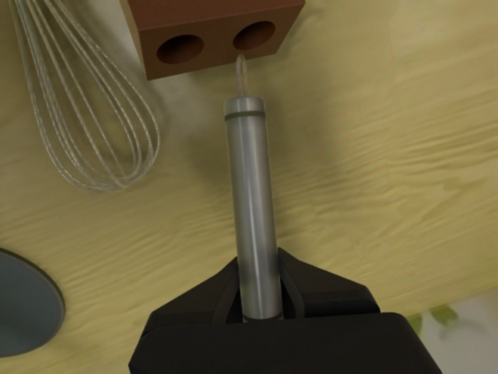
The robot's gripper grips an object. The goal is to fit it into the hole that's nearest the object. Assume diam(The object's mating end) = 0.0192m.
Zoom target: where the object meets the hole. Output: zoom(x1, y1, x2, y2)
zoom(160, 0, 380, 220)
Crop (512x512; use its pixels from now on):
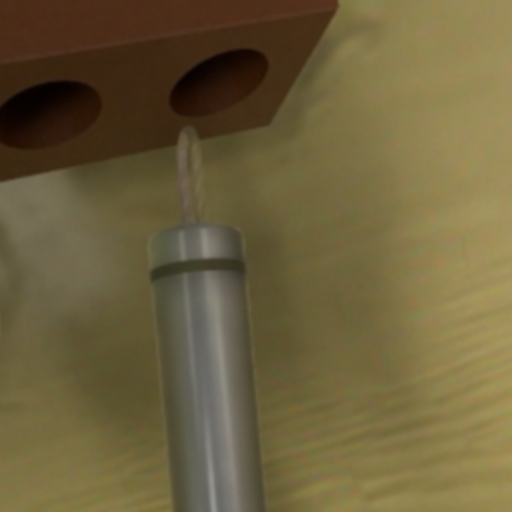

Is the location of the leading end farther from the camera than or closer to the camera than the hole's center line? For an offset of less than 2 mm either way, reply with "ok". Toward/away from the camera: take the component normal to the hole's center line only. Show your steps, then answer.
Leading end at [185, 128], hole at [218, 85]
Gap along the axis ≈ 4.9 mm
Pushed straight in, it lands at [177, 105]
Its miss has a component of 1.2 px farther from the camera
Scale that way ≈ 2.61 px/mm
Offset = 1.2 / 2.61 = 0.5 mm
Answer: ok

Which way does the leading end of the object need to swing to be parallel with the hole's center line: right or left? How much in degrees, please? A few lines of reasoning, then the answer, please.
Leading end at [185, 128]
50 mm back along its center line: [207, 383]
If it were straight, that would be at [272, 367]
The difference has a component of 66.7 px left
At about 5.1 px/mm, that's 66.7 / 5.1 = 13.1 mm
Its rear end leans asin(13.1 / 50) = 15° that way, so its leading end points right
Answer: left, 15°

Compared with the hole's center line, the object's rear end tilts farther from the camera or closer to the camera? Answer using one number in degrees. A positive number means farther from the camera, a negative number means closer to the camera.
2

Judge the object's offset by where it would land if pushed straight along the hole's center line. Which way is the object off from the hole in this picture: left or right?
left

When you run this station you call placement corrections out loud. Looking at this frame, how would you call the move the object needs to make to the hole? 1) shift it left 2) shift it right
2

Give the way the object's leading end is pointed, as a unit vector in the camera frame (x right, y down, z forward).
[-0.09, -1.00, -0.04]

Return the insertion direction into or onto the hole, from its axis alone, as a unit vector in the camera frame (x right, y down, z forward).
[-0.34, -0.94, 0.04]

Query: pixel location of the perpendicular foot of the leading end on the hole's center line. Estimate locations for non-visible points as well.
[227, 108]

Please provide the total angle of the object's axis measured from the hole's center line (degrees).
15°
